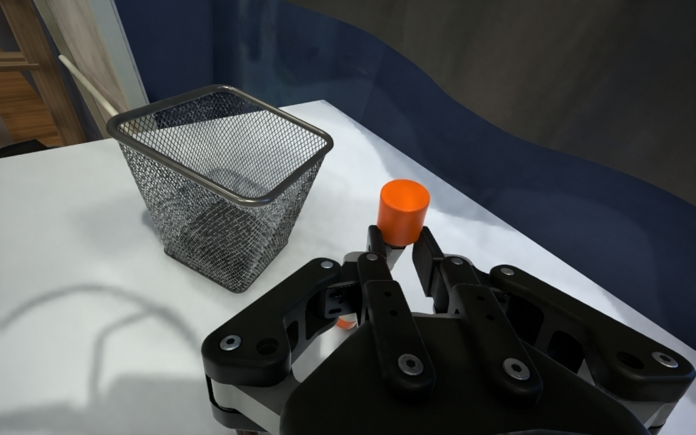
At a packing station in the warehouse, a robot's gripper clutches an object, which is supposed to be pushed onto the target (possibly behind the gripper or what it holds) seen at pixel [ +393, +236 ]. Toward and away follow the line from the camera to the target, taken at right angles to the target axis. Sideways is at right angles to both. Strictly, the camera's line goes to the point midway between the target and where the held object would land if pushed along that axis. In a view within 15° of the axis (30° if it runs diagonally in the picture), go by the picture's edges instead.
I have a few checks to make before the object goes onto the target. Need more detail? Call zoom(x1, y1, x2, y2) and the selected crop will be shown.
zoom(340, 160, 440, 260)
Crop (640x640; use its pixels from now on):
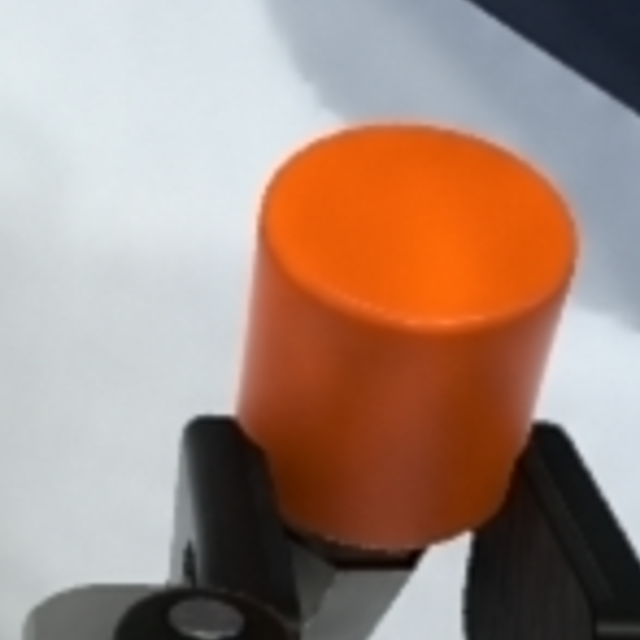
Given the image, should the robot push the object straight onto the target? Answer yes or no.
No. Tilt the object's top 13.3° right and 8.7° farther from the camera, pivoting on its lower end. Then slide it straight on.
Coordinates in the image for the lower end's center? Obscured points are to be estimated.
[373, 447]
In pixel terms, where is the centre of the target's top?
[343, 491]
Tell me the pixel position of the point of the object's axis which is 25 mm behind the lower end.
[416, 229]
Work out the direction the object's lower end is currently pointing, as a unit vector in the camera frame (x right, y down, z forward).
[-0.02, 0.71, 0.71]
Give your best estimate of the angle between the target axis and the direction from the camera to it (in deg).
49.0°
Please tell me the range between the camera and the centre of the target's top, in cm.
17.5 cm
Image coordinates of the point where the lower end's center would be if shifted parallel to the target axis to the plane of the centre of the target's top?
[346, 493]
